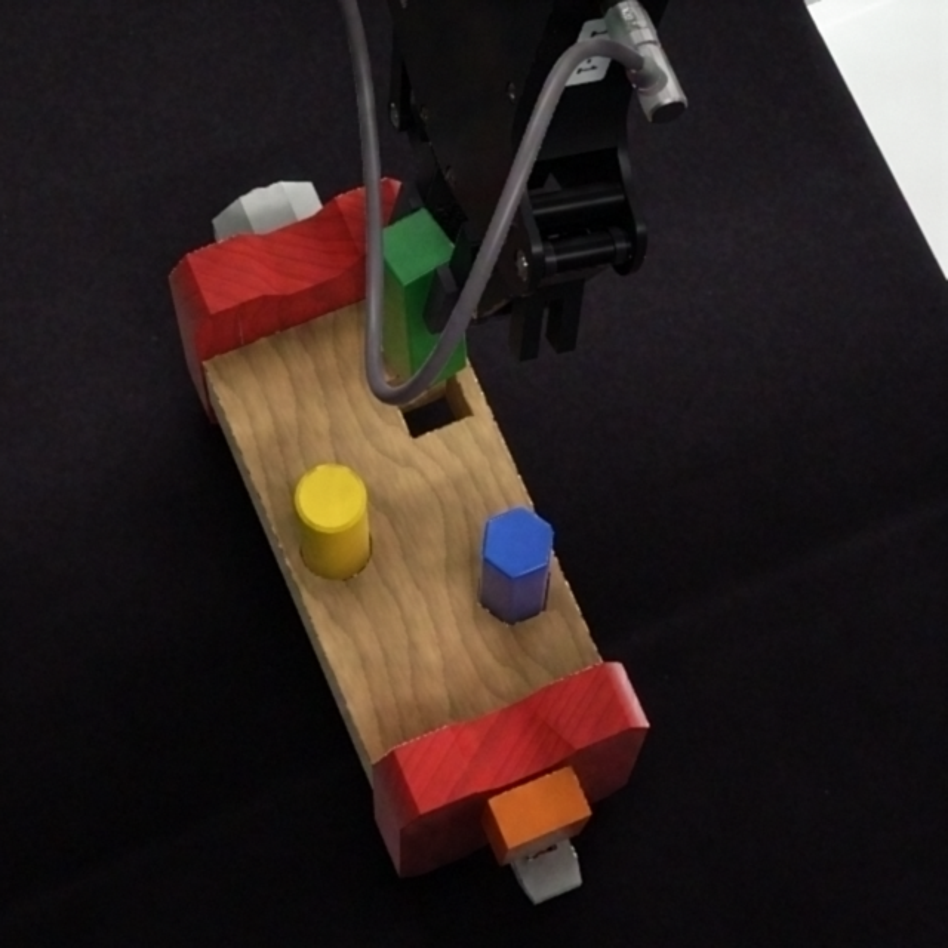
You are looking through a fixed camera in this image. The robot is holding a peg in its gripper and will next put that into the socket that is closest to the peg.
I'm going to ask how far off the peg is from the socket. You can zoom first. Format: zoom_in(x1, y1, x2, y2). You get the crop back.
zoom_in(320, 250, 580, 510)
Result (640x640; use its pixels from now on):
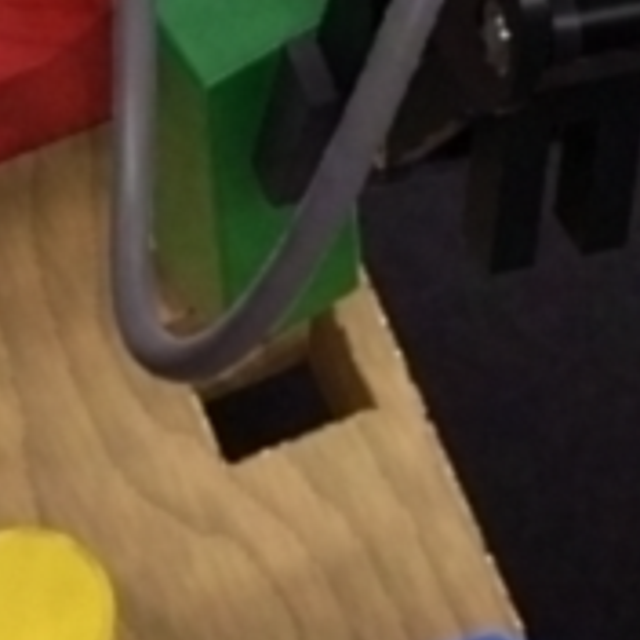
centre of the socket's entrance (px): [269, 364]
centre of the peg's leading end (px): [257, 269]
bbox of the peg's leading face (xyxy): [149, 172, 366, 368]
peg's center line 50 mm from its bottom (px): [232, 10]
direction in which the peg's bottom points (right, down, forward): [0.03, 0.42, 0.91]
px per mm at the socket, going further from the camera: 10.0
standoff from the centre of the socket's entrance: 6 mm
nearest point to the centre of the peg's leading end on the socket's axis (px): [270, 342]
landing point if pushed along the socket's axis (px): [257, 291]
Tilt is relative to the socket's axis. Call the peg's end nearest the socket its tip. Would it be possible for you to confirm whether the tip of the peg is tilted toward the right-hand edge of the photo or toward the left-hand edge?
It is tilted toward the right-hand edge.
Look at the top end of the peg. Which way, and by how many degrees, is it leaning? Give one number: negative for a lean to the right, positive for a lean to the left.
+3°
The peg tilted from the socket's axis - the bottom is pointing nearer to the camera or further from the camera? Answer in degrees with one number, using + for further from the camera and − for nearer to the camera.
-8
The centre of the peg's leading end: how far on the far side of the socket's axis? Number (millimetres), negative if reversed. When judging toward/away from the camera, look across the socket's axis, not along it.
7
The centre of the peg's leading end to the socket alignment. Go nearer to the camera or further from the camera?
nearer
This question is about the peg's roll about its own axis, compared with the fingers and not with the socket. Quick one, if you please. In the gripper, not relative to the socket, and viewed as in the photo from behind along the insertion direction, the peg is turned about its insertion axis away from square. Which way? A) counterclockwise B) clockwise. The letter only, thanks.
A
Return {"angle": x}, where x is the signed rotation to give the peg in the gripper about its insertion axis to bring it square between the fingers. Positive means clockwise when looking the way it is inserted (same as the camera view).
{"angle": 13}
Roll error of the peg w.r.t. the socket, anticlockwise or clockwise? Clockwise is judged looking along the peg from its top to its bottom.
anticlockwise
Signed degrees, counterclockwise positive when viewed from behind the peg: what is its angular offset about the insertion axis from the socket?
+10
